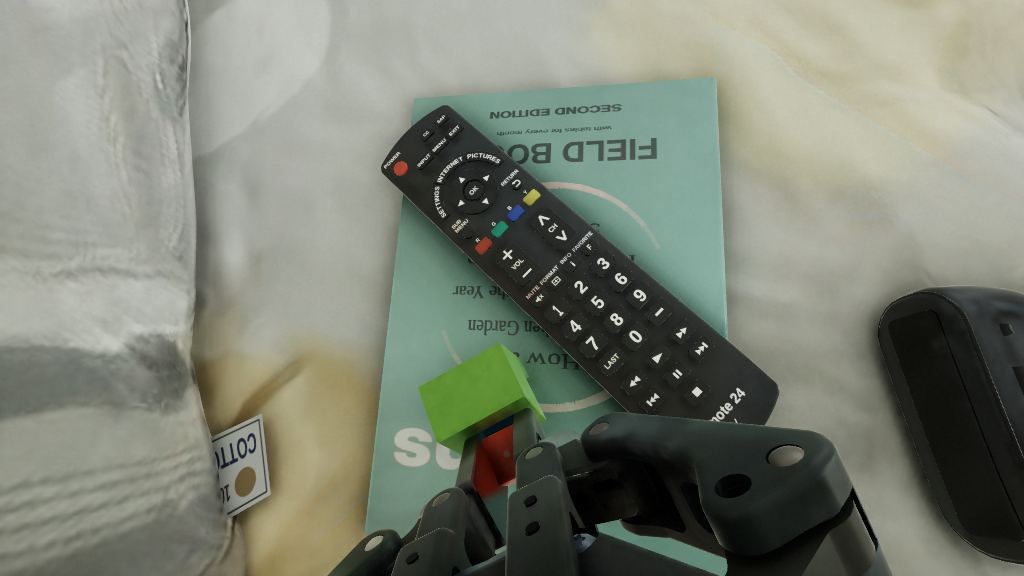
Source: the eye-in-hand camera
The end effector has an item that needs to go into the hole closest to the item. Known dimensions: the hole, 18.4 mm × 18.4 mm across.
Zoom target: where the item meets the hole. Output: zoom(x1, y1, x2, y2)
zoom(430, 360, 550, 480)
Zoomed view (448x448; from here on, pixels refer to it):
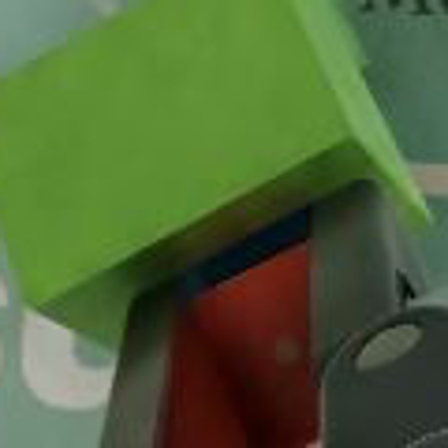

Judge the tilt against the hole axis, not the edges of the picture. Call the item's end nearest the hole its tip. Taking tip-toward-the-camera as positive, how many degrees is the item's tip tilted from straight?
7.6 degrees

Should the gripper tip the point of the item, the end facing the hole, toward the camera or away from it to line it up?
Away from it

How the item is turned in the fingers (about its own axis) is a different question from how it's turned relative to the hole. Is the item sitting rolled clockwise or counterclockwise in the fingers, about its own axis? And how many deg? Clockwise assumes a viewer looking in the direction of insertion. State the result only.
0.4 degrees clockwise

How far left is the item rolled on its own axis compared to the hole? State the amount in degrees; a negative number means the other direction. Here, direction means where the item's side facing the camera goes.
+0.2

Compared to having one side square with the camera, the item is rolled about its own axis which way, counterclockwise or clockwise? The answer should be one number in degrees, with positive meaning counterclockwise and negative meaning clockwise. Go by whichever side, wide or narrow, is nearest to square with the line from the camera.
+10.5

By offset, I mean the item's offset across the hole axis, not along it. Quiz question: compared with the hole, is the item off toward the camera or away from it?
Toward it

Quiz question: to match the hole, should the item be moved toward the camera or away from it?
Away from it

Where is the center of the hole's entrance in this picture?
(264, 264)

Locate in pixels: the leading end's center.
(272, 274)

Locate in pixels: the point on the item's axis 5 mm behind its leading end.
(293, 324)

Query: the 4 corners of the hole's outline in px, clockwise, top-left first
(152, 289), (320, 197), (367, 242), (212, 326)

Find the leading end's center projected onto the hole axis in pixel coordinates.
(279, 299)

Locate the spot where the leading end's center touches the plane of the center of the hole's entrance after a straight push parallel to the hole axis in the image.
(256, 239)
